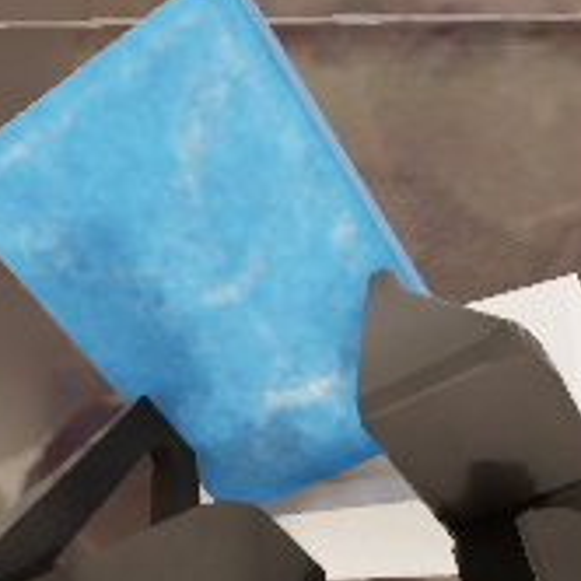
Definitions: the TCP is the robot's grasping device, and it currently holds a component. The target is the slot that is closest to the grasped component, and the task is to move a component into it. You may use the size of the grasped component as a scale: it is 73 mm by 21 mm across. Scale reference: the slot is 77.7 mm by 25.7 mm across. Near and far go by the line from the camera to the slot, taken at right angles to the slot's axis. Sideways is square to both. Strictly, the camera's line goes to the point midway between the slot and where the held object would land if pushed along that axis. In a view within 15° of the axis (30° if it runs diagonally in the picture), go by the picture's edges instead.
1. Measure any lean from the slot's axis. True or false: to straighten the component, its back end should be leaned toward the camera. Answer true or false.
true
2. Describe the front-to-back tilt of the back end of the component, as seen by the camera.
Leaning away from the camera
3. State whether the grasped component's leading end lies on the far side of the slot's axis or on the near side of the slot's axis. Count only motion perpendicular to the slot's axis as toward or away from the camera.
Near side
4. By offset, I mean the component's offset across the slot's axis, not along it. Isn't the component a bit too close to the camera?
Yes
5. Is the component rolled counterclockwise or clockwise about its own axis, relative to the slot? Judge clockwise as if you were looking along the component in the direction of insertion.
Counterclockwise
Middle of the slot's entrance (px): (346, 442)
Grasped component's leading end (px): (349, 444)
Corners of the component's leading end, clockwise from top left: (240, 469), (472, 364), (488, 413), (230, 522)
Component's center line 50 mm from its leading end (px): (240, 296)
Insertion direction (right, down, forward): [0.55, 0.72, 0.43]
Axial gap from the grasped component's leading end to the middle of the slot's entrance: 0.8 mm
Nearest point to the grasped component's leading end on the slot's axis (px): (345, 440)
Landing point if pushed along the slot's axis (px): (350, 446)
